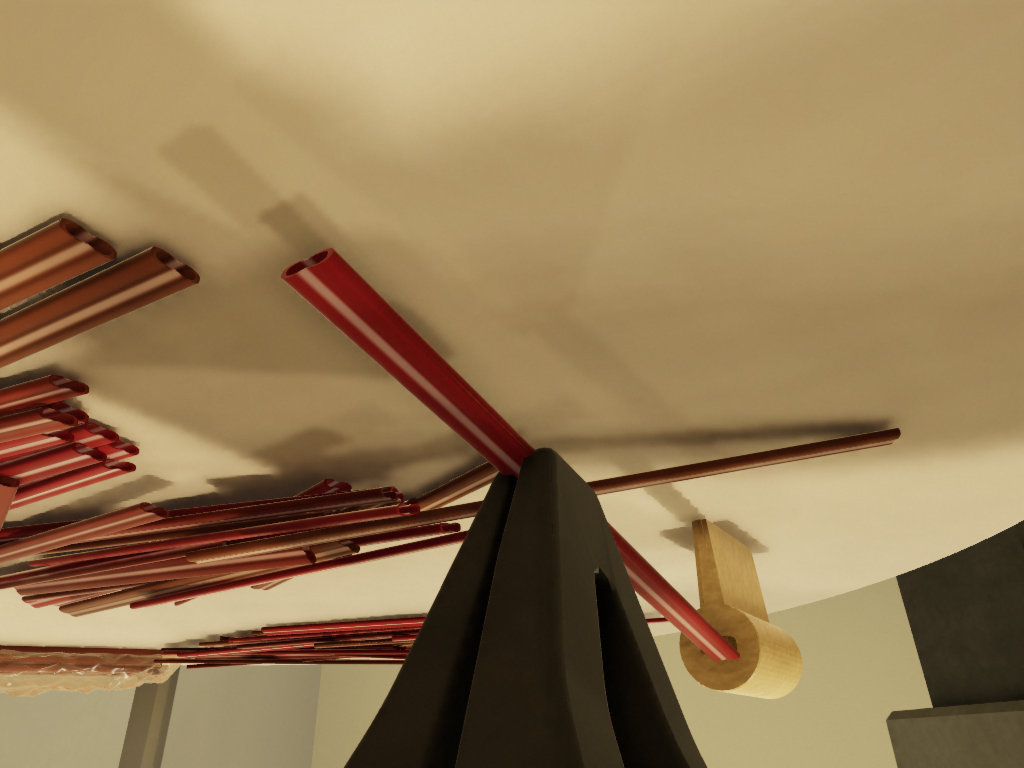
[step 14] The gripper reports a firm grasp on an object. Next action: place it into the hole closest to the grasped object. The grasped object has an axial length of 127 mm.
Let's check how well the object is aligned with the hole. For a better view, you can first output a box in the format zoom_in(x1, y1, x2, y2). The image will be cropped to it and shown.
zoom_in(670, 580, 820, 730)
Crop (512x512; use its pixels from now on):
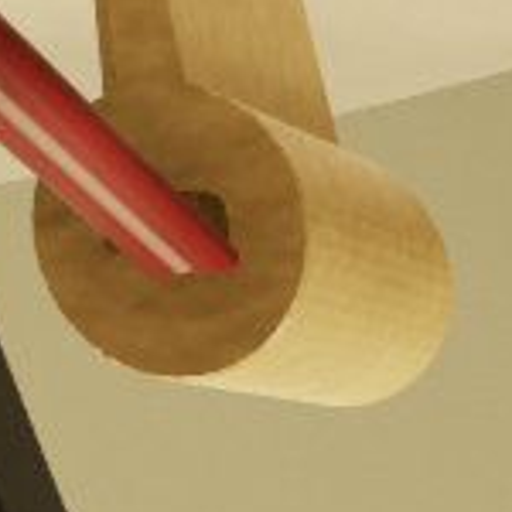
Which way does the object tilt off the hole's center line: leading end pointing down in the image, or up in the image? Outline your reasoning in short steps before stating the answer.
Leading end at [189, 259]
30 mm back along its center line: [30, 110]
If it were straight, that would be at [3, 208]
The difference has a component of 102.3 px up in the image
At about 19.53 px/mm, that's 102.3 / 19.53 = 5.2 mm
Its tail end leans asin(5.2 / 30) = 10° that way, so its leading end points down in the image
=> down
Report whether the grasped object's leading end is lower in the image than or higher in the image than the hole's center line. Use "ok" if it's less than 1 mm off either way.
lower
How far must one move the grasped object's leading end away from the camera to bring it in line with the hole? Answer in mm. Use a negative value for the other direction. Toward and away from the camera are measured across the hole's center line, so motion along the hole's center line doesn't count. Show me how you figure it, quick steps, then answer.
Leading end at [189, 259], hole at [164, 226]
Gap along the axis ≈ 4.3 mm
Pushed straight in, it lands at [212, 265]
Its miss has a component of 54.0 px toward the camera
Scale that way ≈ 15.82 px/mm
Offset = 54.0 / 15.82 = 3.4 mm
=> +3.4
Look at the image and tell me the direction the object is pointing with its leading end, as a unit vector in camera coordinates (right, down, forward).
[0.50, 0.54, 0.68]
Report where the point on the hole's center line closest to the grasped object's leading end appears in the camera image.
[141, 219]
